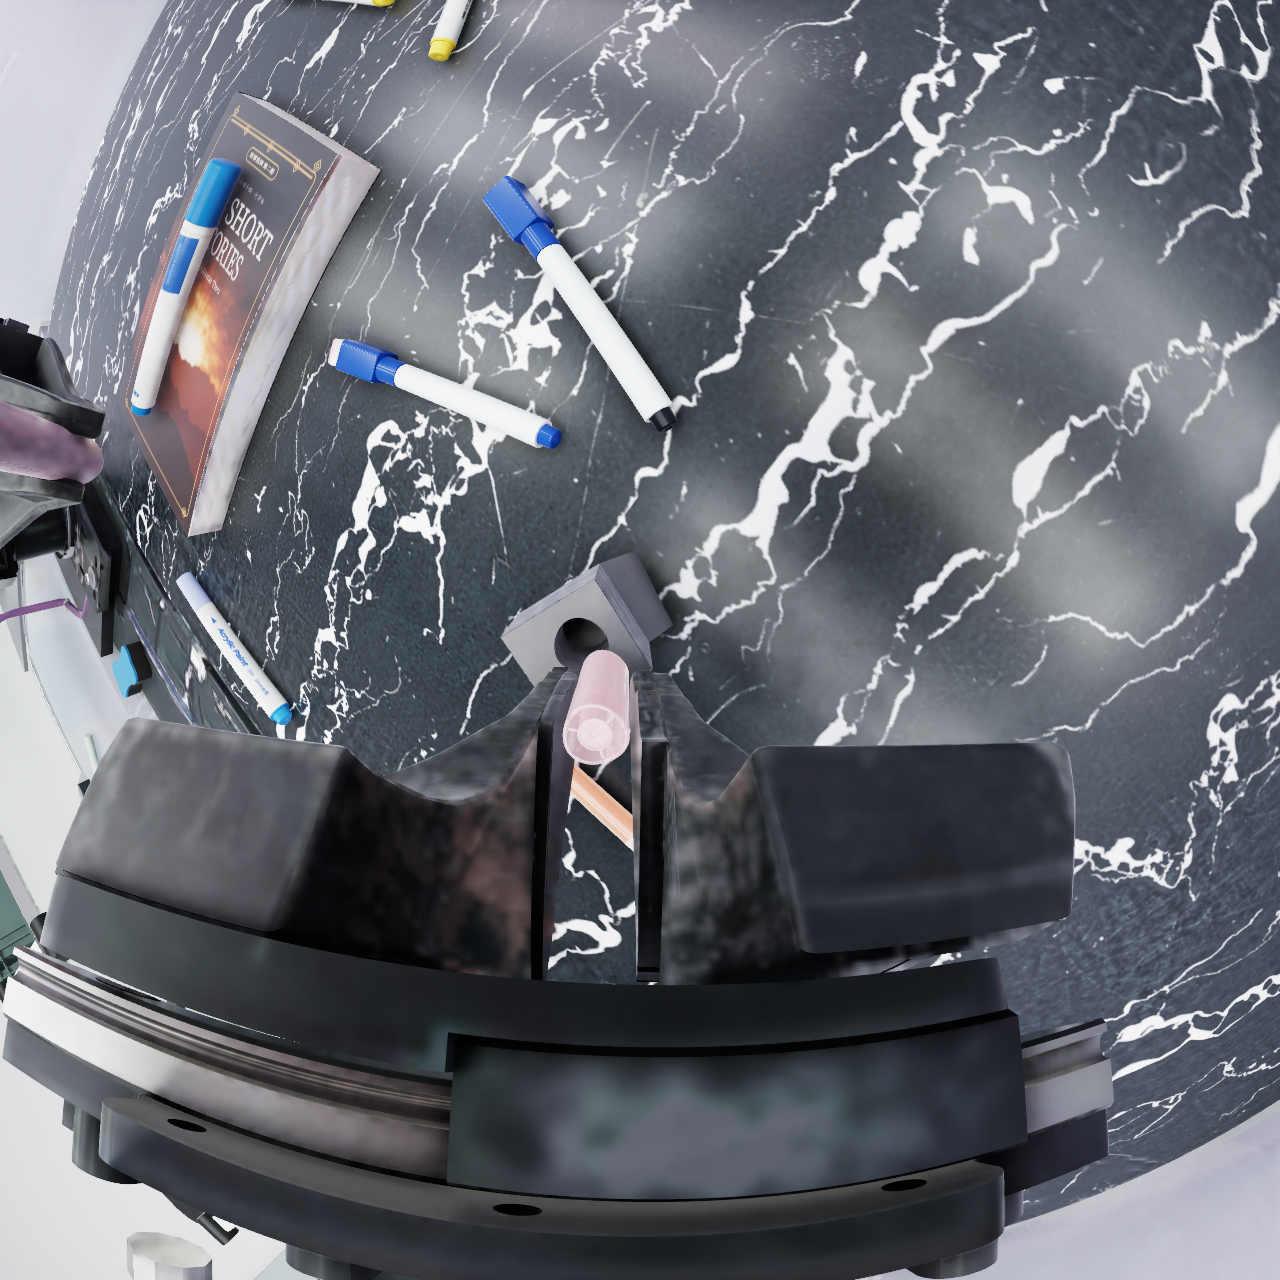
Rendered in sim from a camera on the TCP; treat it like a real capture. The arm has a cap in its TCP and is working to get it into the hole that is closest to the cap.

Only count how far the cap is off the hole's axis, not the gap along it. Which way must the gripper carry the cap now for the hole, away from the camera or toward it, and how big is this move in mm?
Toward the camera, 5 mm.

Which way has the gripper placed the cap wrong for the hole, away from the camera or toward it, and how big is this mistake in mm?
Away from the camera, 5 mm.

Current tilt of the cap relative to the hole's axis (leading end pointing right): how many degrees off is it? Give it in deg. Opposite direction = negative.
1

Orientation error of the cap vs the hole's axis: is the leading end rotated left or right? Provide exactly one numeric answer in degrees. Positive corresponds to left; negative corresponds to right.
-1

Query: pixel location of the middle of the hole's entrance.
(580, 645)

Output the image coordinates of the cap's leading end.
(604, 673)

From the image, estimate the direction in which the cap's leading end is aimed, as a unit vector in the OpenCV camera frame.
[-0.01, -0.26, 0.97]

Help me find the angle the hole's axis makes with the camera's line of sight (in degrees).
16 deg

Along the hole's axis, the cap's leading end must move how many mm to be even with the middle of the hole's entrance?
3 mm

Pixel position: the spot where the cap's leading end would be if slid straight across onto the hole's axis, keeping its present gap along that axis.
(579, 647)

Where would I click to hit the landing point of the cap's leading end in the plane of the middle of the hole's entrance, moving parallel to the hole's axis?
(604, 669)
